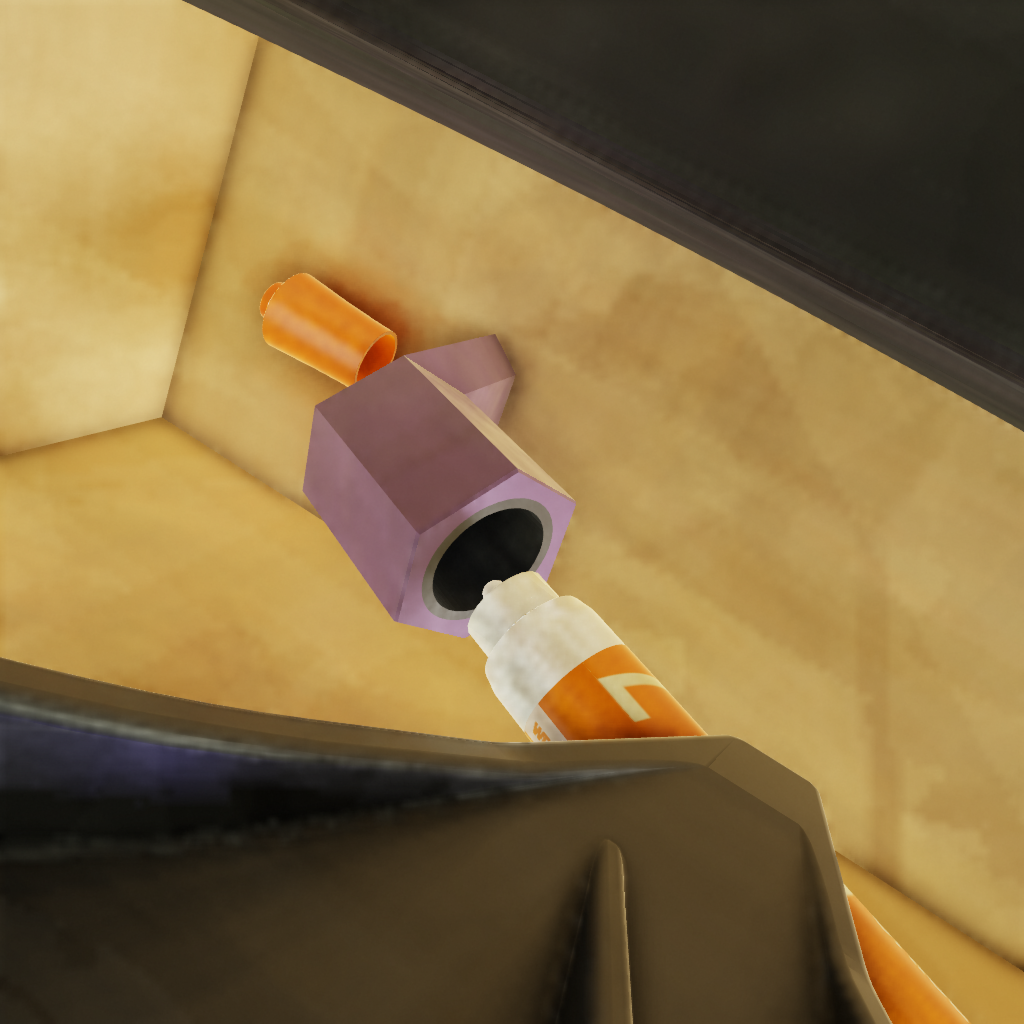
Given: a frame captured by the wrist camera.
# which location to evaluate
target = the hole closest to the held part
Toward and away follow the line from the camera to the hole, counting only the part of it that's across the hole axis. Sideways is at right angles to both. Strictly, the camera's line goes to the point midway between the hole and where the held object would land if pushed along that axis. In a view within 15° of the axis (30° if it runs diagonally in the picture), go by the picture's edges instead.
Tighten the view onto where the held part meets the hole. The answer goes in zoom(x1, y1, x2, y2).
zoom(170, 350, 670, 850)
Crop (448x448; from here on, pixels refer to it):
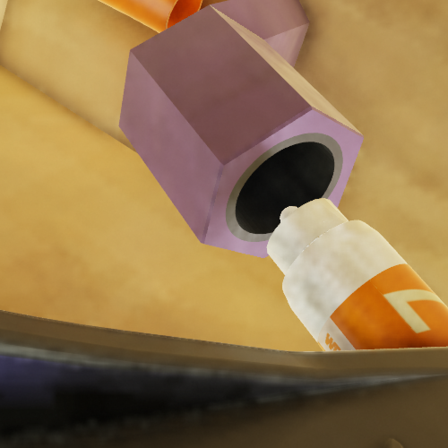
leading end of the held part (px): (285, 209)
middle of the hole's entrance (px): (286, 189)
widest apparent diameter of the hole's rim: 118 px
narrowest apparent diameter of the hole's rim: 66 px
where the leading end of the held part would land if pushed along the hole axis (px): (251, 170)
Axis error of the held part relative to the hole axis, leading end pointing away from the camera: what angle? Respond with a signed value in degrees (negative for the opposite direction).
-7
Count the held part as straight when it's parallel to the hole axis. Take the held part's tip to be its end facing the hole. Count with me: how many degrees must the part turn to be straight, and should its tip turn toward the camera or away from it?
7 degrees, away from the camera.
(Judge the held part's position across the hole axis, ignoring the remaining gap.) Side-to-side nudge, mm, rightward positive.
2.4 mm
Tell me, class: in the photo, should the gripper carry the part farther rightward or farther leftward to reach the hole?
It should carry it farther rightward.
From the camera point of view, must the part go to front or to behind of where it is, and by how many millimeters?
To behind, 10.9 mm
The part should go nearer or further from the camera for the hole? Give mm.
Further, 10.9 mm.
